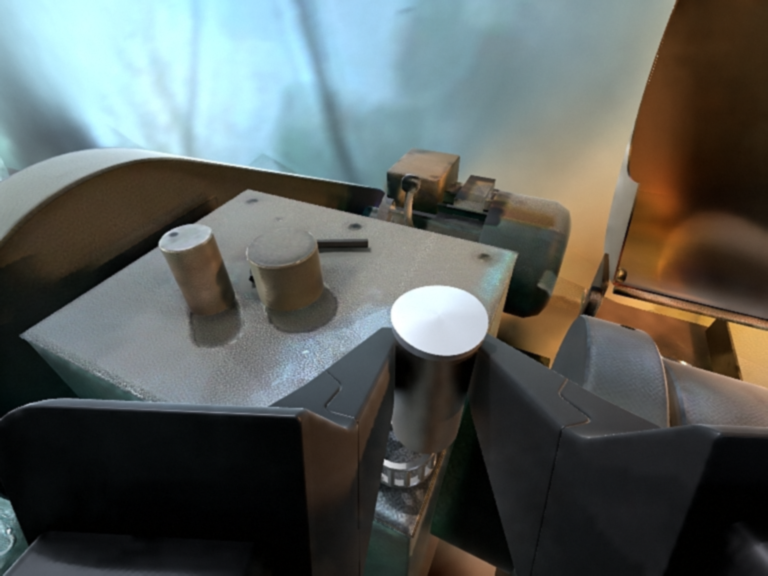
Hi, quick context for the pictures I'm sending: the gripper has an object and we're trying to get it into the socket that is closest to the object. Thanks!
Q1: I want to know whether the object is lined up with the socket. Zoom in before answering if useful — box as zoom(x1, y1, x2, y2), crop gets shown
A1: zoom(270, 250, 530, 510)
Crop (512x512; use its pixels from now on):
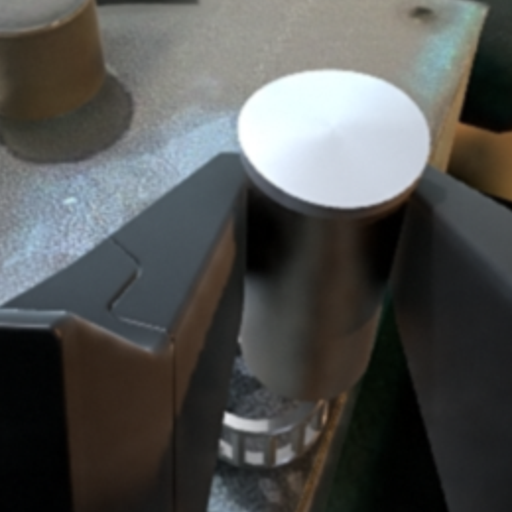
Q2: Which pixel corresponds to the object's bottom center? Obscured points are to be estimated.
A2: [304, 339]
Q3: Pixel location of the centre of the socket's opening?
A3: [257, 359]
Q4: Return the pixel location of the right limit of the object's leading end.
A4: [370, 345]
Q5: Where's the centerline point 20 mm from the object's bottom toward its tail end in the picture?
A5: [315, 262]
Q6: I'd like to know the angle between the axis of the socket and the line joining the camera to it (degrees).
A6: 29
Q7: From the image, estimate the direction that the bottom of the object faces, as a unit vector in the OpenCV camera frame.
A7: [0.00, 0.75, 0.66]
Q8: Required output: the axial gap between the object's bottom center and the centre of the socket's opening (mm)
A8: 11.5
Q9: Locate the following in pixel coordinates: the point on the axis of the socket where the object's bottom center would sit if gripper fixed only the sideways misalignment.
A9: [257, 321]
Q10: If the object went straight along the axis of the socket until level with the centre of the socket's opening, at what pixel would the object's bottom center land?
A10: [301, 377]
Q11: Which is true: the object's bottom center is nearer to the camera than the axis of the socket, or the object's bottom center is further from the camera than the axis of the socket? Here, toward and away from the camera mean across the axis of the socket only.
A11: Nearer
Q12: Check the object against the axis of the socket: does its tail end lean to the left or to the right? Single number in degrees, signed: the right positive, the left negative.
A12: 1
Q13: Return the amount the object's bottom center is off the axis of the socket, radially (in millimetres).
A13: 7.7
